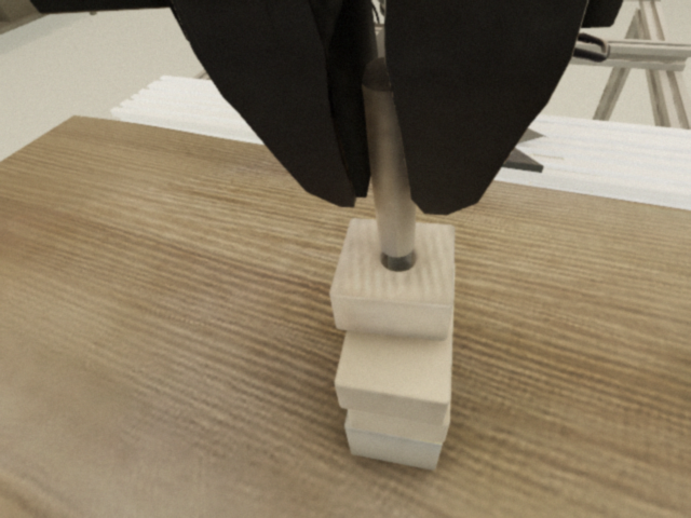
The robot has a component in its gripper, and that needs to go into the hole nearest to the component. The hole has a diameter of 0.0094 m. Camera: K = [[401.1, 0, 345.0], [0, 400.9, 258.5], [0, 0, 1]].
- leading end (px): (397, 243)
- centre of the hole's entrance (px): (398, 256)
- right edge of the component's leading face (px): (415, 242)
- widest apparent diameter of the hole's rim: 36 px
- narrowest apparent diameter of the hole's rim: 26 px
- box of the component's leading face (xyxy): [379, 228, 415, 258]
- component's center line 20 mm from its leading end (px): (394, 190)
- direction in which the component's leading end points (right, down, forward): [0.14, 0.53, 0.84]

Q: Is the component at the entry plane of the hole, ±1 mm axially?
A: no
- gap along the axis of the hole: 5.4 mm
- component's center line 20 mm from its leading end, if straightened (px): (398, 179)
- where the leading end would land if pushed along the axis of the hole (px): (397, 257)

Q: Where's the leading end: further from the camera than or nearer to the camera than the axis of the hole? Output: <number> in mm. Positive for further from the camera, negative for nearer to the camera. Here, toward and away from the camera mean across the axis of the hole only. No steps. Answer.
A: -0.2

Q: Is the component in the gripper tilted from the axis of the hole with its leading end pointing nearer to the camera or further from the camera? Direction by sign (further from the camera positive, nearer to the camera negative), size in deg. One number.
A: +10

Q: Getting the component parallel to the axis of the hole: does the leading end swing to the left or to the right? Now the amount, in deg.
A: left, 2°
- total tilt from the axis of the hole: 10°
